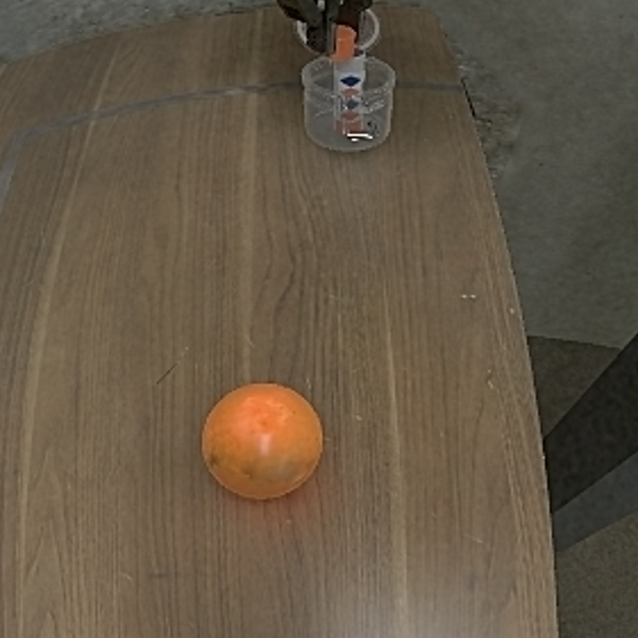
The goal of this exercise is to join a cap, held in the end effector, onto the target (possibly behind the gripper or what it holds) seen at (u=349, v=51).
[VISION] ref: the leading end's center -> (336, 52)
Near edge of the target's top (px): (349, 58)
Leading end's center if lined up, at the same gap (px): (349, 47)

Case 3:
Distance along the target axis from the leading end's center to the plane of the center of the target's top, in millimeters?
Hard to tell from this far: probably 0 to 52 mm. A closer look would help.

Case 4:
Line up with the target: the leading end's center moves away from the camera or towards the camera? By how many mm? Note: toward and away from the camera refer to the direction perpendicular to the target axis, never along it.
Hard to tell from this view: somewhere between 4.0 mm away and 24.0 mm away. I'd look again from closer, or from another side.
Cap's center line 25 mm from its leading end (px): (338, 31)
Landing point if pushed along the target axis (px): (336, 57)
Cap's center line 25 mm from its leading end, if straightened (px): (336, 30)
